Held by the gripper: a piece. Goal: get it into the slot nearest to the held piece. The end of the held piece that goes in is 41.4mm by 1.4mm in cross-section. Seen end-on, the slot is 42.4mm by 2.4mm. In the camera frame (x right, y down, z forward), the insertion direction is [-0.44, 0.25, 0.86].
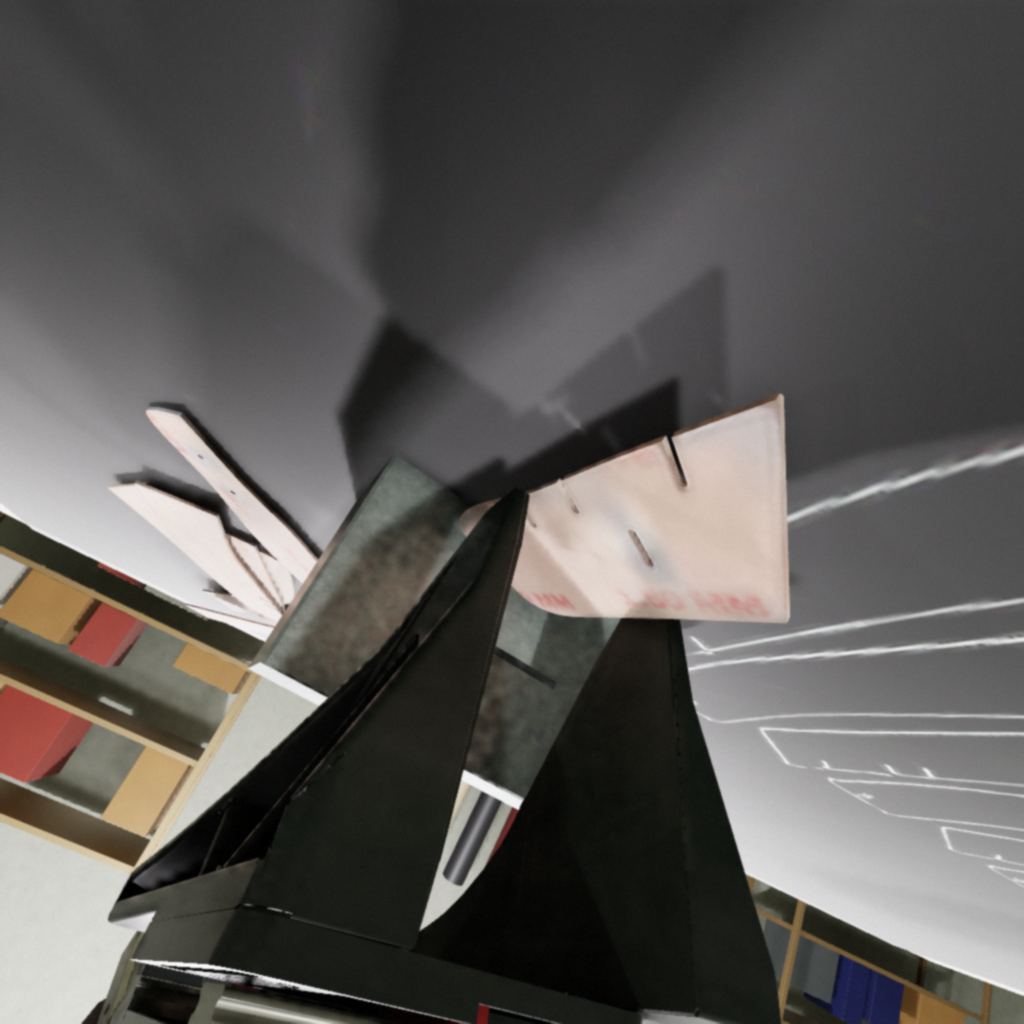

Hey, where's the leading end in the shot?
(498, 569)
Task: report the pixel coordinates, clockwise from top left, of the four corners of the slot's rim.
(440, 612), (556, 682), (553, 689), (436, 619)
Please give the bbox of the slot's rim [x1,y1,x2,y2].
[436, 612, 556, 689]
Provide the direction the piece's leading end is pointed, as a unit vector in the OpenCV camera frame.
[-0.44, 0.19, 0.88]
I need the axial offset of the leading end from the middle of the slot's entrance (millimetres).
9 mm
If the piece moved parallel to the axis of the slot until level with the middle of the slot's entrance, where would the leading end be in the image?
(485, 574)
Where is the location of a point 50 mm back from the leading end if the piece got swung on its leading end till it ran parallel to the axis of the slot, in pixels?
(593, 530)
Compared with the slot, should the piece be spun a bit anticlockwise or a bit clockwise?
anticlockwise
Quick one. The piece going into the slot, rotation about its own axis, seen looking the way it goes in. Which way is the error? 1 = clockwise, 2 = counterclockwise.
1
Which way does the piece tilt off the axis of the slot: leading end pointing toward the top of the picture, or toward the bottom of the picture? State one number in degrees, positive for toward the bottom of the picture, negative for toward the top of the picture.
-4
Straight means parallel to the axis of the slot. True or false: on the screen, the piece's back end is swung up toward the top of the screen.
False
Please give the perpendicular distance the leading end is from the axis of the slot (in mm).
23 mm
